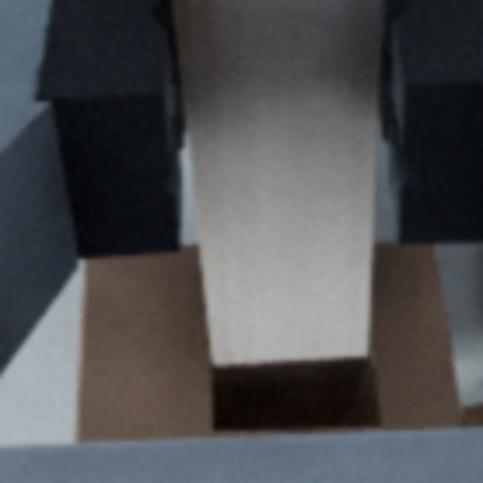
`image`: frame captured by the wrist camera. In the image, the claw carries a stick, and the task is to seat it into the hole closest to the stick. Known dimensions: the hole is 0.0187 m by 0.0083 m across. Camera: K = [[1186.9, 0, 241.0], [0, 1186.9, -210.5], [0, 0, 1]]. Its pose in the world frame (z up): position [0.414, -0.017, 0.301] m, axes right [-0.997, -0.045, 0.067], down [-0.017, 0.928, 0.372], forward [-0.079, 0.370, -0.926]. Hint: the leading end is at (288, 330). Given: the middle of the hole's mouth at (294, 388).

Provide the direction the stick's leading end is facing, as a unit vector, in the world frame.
[-0.10, 0.96, -0.26]
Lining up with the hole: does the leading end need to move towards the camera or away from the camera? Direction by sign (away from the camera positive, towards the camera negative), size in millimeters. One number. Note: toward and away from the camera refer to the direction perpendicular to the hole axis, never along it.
-5.2
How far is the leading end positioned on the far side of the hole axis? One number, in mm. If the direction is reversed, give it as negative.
+5.2
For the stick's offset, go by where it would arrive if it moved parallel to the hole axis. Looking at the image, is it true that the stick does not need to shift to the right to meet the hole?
No
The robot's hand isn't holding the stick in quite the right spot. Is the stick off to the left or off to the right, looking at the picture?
It's off to the left.
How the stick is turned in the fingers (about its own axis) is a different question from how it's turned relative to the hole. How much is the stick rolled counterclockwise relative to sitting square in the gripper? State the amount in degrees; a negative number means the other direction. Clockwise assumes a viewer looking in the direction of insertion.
+1
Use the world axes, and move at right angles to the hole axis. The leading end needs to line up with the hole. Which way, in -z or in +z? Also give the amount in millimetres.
+z, 5.2 mm
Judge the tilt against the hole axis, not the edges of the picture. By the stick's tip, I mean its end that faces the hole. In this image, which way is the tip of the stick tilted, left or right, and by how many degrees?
Right, 8 degrees
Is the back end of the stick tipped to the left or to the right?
left
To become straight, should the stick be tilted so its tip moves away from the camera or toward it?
It should be tilted so its tip moves away from the camera.
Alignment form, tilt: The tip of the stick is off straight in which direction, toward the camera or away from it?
The tip is off straight by 7° toward the camera.
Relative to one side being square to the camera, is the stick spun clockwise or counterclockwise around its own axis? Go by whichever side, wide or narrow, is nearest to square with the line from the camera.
counterclockwise
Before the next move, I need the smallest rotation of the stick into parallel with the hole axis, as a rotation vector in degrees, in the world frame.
[-9, -2, -5]
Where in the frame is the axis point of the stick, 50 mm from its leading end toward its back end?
(280, 36)
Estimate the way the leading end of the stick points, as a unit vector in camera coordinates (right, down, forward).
[0.04, 0.80, 0.60]
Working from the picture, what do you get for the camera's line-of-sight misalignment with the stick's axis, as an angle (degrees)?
29 degrees
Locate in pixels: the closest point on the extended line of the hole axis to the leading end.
(296, 383)
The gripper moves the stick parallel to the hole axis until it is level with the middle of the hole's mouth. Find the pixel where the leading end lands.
(287, 335)
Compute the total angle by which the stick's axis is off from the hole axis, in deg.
11 degrees
